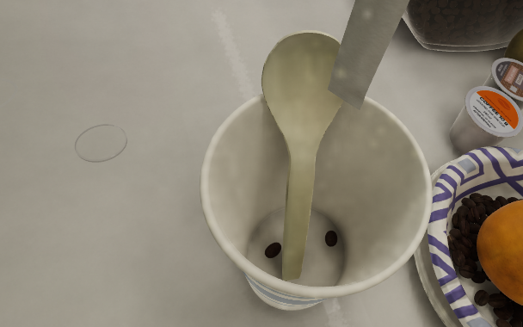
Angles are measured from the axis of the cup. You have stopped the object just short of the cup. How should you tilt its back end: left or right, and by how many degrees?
Left, 3°

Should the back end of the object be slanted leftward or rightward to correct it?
It should be slanted leftward.

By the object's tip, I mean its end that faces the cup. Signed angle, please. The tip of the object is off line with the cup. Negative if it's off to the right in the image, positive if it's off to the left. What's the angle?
3°

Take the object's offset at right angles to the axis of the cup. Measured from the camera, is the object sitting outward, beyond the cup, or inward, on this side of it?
Outward

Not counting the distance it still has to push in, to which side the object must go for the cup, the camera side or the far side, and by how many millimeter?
To the camera side, 7.7 mm.

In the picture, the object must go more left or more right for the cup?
More right
